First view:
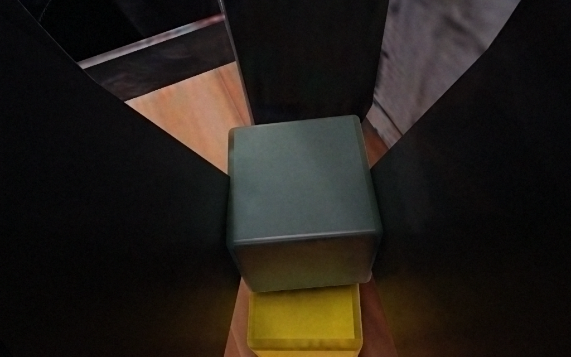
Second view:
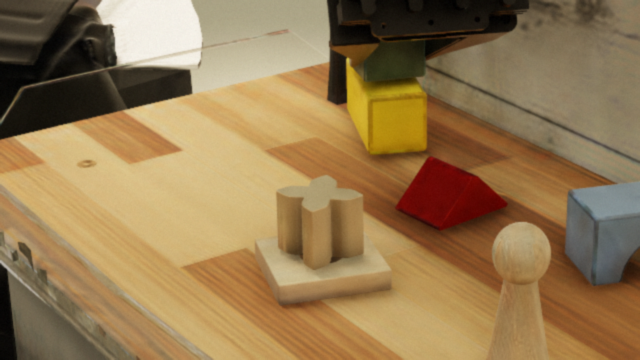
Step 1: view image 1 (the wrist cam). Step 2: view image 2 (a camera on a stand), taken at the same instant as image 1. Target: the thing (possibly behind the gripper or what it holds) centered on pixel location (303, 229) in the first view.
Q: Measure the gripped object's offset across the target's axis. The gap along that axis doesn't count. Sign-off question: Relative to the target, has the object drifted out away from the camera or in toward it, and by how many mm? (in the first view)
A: In toward the camera, 2 mm
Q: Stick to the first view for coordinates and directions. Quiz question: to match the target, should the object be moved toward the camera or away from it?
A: Away from it
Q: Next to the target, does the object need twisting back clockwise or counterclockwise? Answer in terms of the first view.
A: clockwise
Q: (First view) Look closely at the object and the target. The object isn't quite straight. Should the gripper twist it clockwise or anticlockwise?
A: clockwise
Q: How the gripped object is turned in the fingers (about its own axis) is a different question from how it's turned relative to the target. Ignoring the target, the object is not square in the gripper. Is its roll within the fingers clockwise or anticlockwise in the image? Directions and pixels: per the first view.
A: Anticlockwise
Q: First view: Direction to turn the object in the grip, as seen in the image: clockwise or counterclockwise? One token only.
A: clockwise
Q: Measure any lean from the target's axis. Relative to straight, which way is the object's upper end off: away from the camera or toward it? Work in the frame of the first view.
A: Its upper end is off away from the camera.
